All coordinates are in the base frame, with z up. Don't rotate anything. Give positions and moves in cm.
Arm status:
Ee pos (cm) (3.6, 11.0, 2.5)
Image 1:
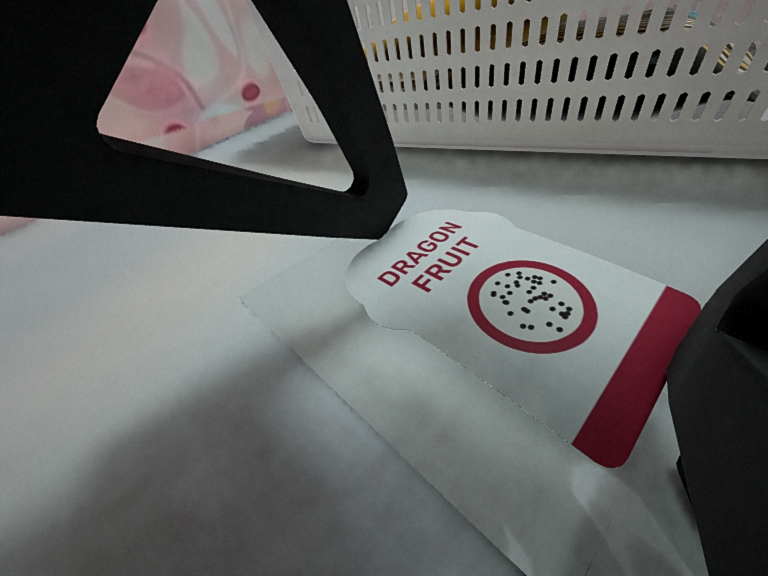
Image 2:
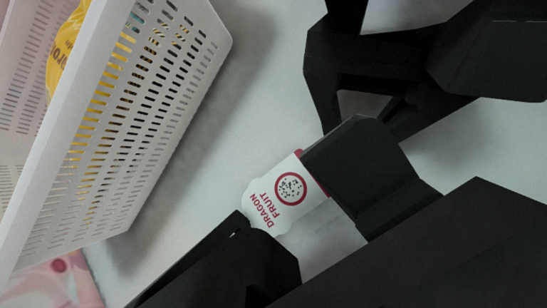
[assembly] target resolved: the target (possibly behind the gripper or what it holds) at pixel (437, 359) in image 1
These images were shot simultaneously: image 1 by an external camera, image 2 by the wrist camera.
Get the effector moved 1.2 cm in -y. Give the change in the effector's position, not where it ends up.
(0.0, -1.2, 0.0)
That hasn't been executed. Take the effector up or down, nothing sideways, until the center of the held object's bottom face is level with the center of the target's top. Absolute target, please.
(3.6, 11.0, 0.5)
